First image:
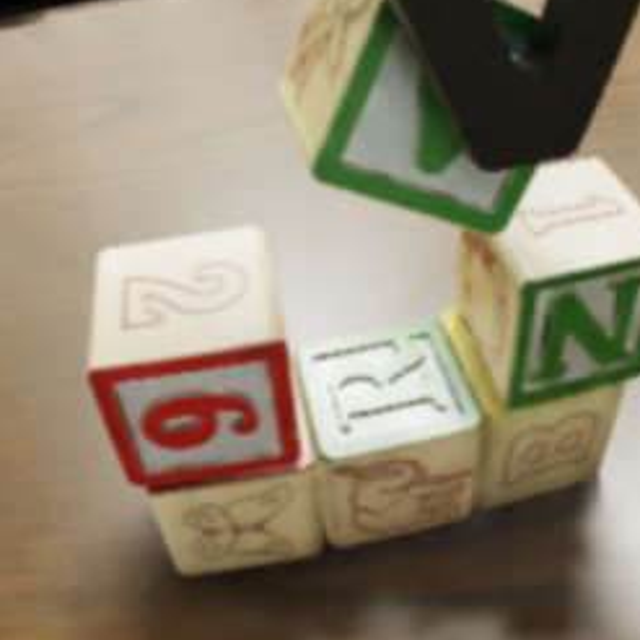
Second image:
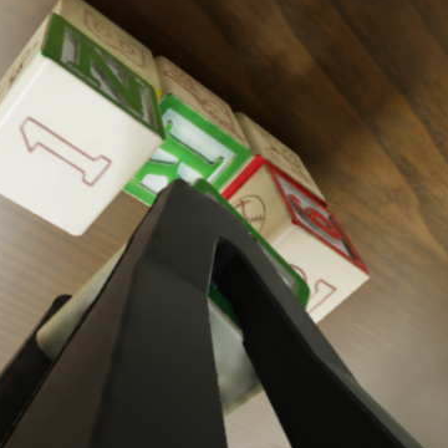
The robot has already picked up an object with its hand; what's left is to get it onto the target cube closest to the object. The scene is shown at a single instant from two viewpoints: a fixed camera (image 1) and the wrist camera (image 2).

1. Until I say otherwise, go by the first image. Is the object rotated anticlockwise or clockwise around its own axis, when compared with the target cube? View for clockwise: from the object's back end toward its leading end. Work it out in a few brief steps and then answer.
Across its leading end, its midline runs from (288, 136) to (462, 194)
Matched to the target cube, that would run from (288, 138) to (461, 192)
So it's rolled about 2° clockwise
Final answer: Clockwise
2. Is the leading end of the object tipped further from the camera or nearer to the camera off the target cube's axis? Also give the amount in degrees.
14 deg nearer
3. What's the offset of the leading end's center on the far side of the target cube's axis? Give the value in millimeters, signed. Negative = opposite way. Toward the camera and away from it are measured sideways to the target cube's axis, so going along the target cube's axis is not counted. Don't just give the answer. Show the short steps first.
The first image: leading end at (380, 166), target cube at (384, 382)
The second image: leading end at (205, 276), target cube at (177, 165)
Let g be the gap along the axis, d the offset away from the first image's camera, and s the offset to the right in the first image
s ≈ 0.3 mm
In the first image it looks 31.2 mm out along the axis: 0.67 g + 0.74 d = 31.2
In the second image it looks 0.2 mm across the axis (right is positive): -0.91 d - 0.42 s = 0.2
Solving: g = 47.0 mm, d = -0.4 mm
Final answer: -0.4
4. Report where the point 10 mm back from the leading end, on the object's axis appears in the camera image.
(407, 105)
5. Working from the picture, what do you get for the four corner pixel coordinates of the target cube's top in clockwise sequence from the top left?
(290, 343), (436, 313), (488, 424), (320, 463)
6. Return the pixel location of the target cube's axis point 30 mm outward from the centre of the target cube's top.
(381, 255)
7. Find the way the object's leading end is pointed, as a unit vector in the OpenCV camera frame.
[-0.35, 0.86, 0.37]
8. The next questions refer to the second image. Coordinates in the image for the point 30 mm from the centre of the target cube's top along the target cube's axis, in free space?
(193, 229)
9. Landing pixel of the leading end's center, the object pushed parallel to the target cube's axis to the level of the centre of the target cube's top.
(178, 163)
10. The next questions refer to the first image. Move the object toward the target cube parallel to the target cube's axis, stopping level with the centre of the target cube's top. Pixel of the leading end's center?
(386, 384)
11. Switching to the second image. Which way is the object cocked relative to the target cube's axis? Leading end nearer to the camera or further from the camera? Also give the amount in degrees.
20 deg further
